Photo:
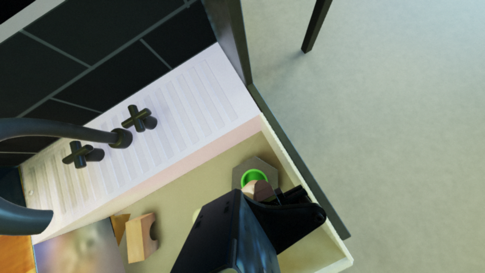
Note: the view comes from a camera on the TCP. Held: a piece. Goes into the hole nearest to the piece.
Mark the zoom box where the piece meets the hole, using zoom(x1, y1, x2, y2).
zoom(180, 130, 280, 230)
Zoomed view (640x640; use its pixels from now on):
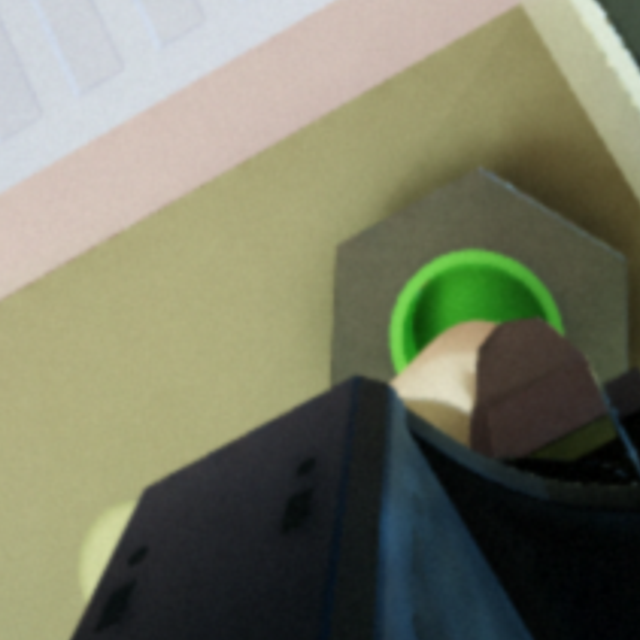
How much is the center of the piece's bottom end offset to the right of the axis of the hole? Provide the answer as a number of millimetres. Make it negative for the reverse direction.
1.2
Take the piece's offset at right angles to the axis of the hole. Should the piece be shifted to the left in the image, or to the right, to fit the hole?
It should be shifted to the left.
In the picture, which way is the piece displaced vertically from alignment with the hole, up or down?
Down
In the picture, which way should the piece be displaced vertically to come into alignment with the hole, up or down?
Up
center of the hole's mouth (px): (475, 339)
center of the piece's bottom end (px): (480, 386)
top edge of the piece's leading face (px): (479, 320)
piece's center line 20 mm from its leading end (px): (471, 404)
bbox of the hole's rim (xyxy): [402, 262, 551, 417]
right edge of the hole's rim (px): (551, 341)
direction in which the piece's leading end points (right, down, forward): [0.18, 0.18, 0.97]
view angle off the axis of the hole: 10°
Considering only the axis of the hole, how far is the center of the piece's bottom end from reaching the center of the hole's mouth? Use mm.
Unclear from nearly end-on: about 0 to 21 mm. A side view would settle it.
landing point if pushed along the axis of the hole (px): (481, 384)
